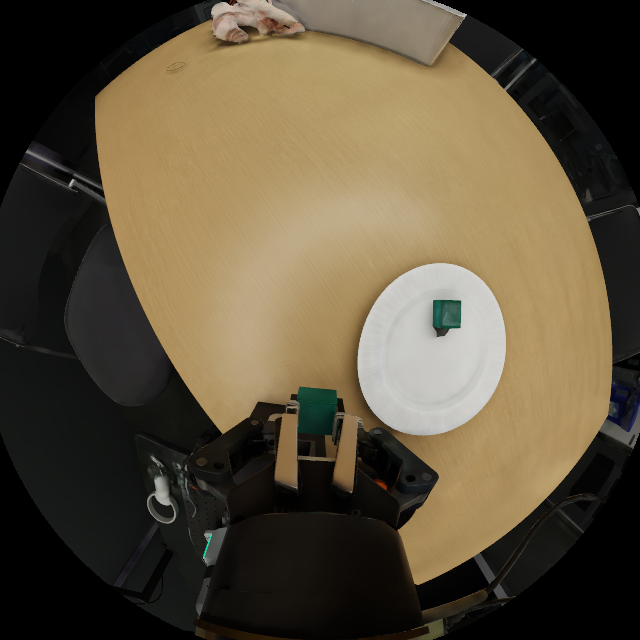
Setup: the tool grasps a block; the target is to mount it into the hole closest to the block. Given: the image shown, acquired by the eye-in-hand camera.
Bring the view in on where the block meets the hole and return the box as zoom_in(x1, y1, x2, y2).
zoom_in(240, 350, 370, 480)
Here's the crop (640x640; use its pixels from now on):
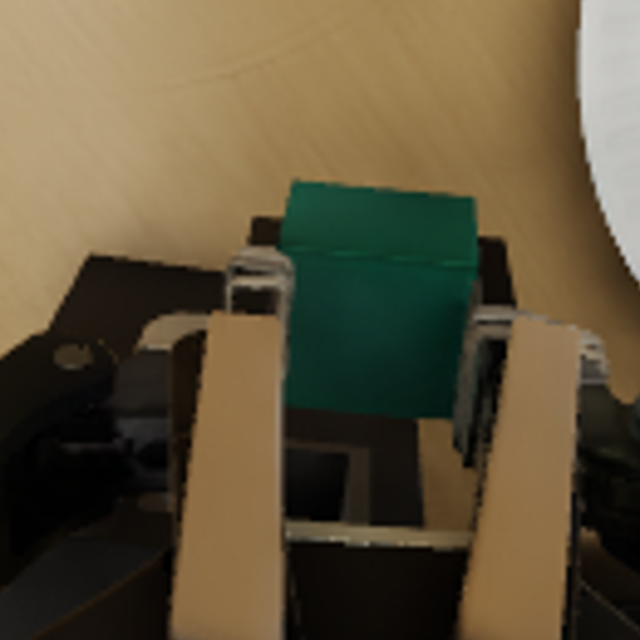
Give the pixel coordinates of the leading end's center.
[364, 375]
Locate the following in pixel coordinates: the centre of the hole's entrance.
[259, 478]
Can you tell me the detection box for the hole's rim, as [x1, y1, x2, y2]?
[161, 434, 349, 523]
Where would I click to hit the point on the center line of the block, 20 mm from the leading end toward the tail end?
[373, 287]
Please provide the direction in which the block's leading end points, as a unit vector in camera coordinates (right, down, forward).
[-0.09, 0.97, 0.24]
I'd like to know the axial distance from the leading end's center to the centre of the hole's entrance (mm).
24.0 mm
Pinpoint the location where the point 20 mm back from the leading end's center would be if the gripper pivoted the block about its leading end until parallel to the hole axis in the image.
[376, 278]
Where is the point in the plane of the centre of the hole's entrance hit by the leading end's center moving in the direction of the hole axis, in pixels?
[351, 480]
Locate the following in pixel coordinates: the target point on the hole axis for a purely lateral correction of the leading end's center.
[268, 372]
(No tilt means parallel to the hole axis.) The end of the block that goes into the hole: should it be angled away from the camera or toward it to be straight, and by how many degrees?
Toward the camera, 10°
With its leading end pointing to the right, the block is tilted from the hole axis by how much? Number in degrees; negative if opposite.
1
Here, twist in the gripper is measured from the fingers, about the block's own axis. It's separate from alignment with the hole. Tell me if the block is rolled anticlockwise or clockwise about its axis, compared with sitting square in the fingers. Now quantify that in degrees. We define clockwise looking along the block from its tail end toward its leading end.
clockwise, 2 degrees
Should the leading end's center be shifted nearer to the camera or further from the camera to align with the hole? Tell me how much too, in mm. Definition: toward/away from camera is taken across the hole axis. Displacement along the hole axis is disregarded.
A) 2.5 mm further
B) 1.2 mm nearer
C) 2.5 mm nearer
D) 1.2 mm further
C
